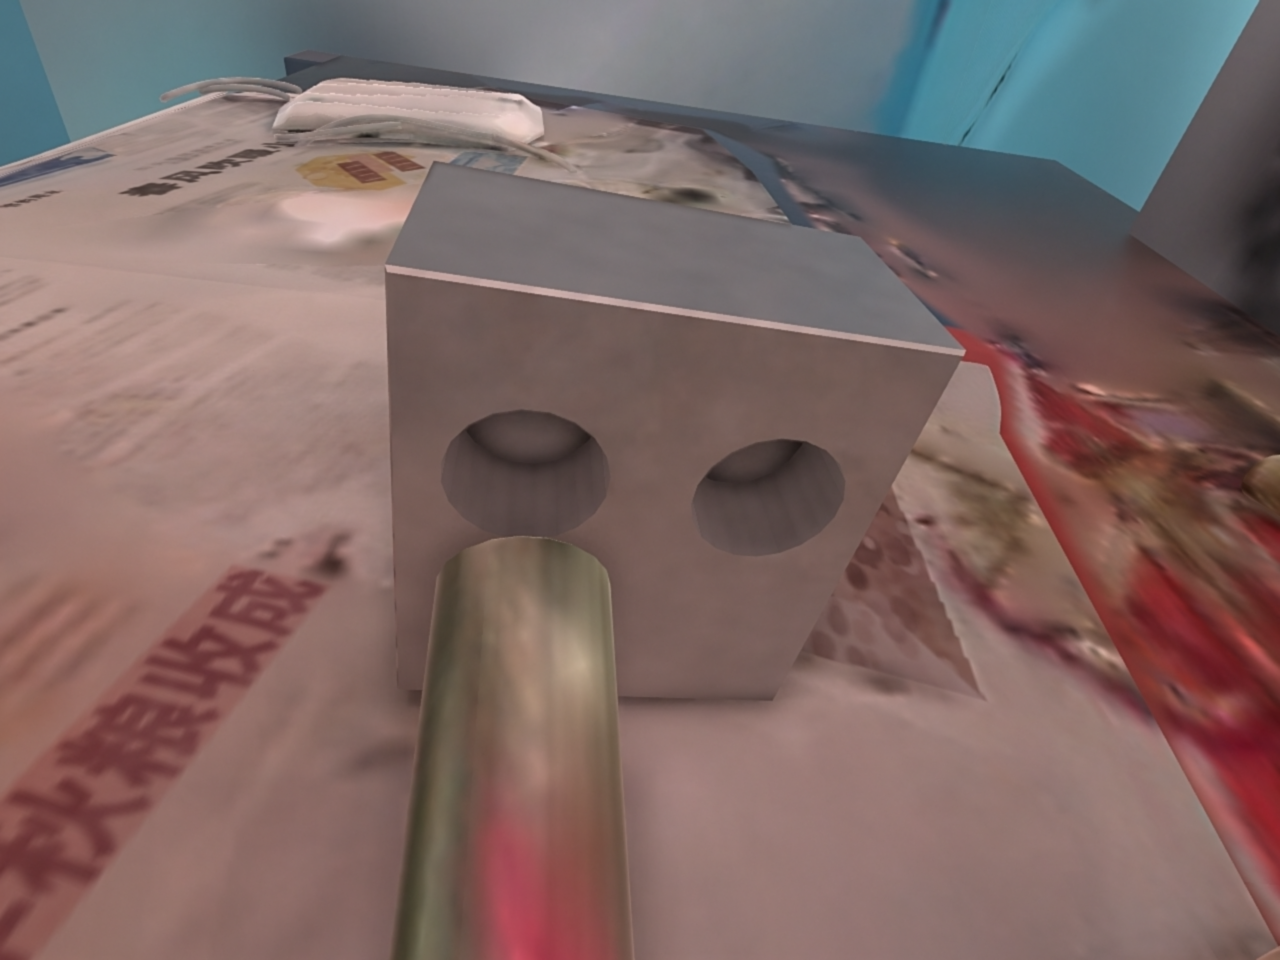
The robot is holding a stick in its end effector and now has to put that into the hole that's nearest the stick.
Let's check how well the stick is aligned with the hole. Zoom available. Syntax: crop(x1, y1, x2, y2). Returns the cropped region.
crop(120, 250, 830, 960)
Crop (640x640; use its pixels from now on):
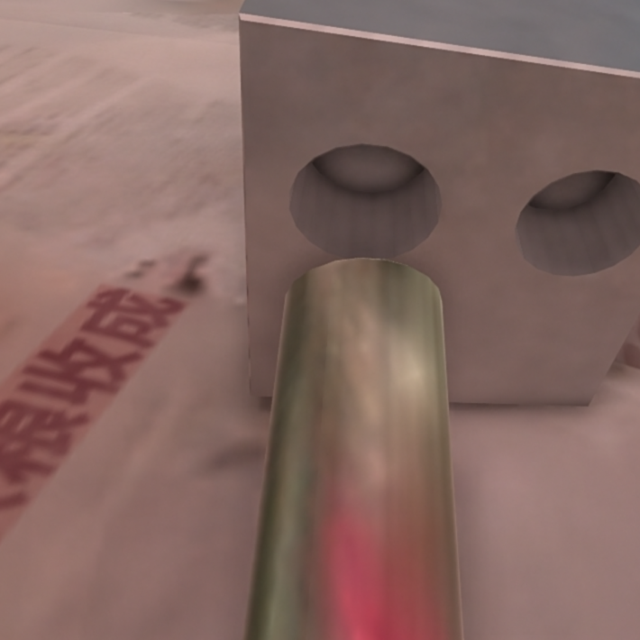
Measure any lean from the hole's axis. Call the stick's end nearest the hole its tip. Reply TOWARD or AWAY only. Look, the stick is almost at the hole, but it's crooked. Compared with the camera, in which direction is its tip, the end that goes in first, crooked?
TOWARD
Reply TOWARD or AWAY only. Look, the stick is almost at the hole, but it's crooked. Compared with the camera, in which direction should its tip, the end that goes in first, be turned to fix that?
AWAY
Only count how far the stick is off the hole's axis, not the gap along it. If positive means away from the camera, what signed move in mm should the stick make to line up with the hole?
-4.6 mm
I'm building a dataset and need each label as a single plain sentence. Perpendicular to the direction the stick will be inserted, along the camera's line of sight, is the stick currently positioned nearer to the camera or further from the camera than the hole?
It is positioned further from the camera.
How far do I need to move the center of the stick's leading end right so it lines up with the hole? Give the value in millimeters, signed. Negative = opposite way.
-0.3
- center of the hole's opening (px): x=366, y=206
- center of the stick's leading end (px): x=364, y=301
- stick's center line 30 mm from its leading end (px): x=358, y=529
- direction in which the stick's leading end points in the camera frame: [-0.09, -0.75, 0.66]
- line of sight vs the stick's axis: 57°
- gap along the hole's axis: 15.7 mm
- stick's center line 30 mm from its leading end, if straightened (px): x=355, y=514
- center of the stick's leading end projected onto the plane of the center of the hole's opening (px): x=367, y=228
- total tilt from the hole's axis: 9°
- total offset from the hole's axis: 4.6 mm
